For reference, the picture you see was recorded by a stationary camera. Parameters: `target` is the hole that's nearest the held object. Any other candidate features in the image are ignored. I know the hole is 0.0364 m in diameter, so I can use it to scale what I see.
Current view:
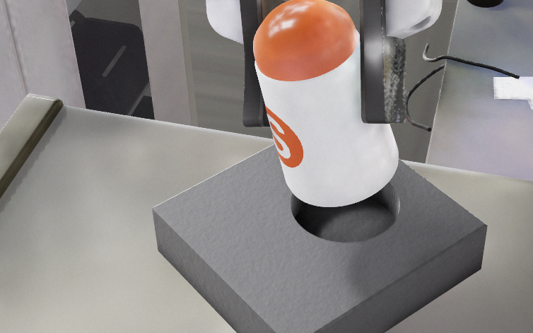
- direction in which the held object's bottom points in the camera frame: [0.27, 0.74, 0.62]
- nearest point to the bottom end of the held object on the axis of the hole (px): [346, 136]
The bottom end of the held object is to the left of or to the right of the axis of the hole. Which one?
left
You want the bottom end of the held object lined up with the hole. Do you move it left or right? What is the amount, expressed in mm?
right, 1.0 mm
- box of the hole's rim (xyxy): [290, 166, 399, 242]
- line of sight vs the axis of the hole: 45.9°
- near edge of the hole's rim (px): [344, 242]
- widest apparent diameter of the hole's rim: 109 px
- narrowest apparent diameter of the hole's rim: 76 px
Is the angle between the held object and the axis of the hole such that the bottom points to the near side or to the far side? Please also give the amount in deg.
near side, 1.0°
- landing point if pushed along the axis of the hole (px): [341, 235]
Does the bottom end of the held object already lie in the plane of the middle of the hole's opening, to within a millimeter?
no
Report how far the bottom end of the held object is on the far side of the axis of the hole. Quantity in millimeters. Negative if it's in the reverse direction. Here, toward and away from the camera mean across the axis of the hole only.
-15.2
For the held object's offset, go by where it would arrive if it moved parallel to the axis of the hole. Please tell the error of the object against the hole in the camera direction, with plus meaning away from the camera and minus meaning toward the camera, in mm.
-15.2 mm
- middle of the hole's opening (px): [344, 202]
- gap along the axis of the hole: 29.4 mm
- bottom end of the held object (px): [342, 168]
